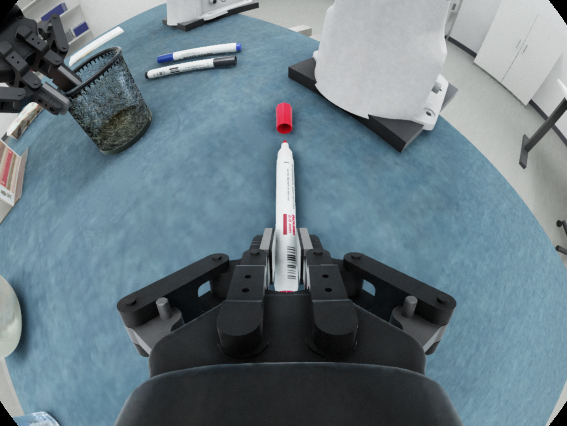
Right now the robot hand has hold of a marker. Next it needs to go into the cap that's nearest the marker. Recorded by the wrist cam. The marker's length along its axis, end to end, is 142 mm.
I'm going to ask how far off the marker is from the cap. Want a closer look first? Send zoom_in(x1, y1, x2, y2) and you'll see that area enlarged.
zoom_in(220, 90, 320, 190)
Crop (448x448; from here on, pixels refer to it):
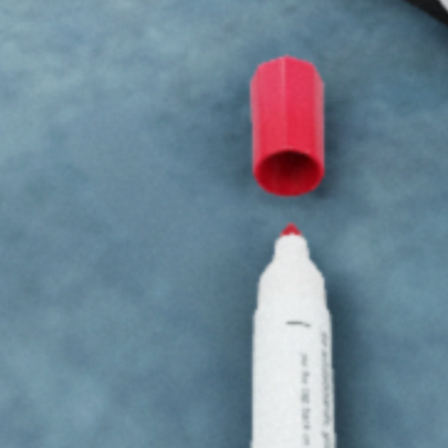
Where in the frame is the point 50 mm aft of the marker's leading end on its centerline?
(293, 416)
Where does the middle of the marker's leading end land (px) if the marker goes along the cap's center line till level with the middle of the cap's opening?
(289, 173)
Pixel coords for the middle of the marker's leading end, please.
(291, 226)
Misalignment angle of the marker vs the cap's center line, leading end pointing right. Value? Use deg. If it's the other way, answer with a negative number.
1
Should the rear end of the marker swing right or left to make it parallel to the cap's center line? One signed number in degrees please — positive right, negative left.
1
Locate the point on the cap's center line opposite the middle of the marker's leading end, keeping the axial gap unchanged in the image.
(290, 226)
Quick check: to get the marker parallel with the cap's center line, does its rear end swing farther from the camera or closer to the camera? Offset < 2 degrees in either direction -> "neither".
Farther
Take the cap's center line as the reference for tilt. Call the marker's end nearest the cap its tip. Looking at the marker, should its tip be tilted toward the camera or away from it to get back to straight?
toward
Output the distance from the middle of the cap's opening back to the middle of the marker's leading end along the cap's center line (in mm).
16 mm
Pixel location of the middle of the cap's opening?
(288, 173)
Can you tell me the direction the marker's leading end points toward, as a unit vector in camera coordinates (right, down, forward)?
[0.00, -0.87, 0.49]
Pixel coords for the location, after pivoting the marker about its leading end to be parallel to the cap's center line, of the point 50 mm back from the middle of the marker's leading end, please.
(296, 428)
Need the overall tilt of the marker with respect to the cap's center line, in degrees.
4 degrees
